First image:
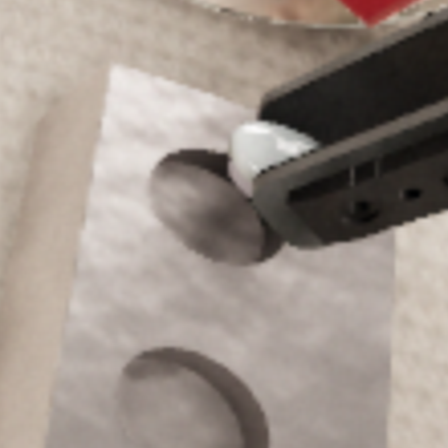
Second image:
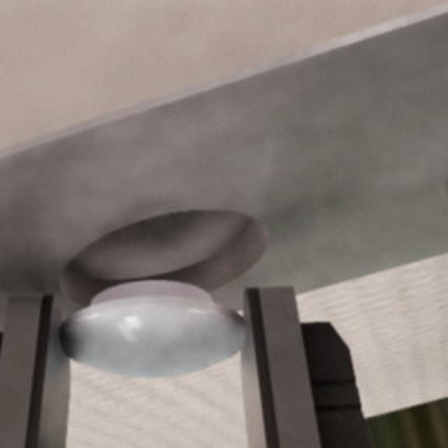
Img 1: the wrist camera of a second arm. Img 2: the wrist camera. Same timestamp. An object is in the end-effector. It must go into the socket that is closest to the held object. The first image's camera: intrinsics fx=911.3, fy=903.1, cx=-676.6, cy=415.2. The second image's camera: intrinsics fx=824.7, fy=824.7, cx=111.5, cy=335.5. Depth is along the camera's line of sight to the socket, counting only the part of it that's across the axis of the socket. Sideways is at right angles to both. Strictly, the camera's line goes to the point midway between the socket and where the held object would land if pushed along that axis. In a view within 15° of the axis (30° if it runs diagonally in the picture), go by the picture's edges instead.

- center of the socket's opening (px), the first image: [217, 205]
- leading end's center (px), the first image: [266, 184]
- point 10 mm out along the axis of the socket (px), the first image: [256, 183]
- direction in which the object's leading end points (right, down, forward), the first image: [-0.14, 0.47, 0.87]
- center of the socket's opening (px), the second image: [164, 265]
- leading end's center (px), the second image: [151, 305]
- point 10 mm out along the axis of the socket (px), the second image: [178, 320]
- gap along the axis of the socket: 7.9 mm
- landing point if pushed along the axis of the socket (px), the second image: [140, 261]
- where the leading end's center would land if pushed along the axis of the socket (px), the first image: [235, 201]
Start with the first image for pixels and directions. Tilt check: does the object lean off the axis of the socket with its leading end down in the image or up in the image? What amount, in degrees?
down, 4.2 degrees
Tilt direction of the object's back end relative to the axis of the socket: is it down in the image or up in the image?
up
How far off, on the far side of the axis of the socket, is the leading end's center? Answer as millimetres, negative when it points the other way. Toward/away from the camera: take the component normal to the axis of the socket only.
5.1
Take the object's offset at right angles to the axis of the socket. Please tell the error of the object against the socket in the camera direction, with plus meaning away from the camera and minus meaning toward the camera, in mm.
+5.1 mm
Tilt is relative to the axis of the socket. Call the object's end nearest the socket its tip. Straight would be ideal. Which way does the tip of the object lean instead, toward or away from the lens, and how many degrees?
Toward the lens, 10.0°
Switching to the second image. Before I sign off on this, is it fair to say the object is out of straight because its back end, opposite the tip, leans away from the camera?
No
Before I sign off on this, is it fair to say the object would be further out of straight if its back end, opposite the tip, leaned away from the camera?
No
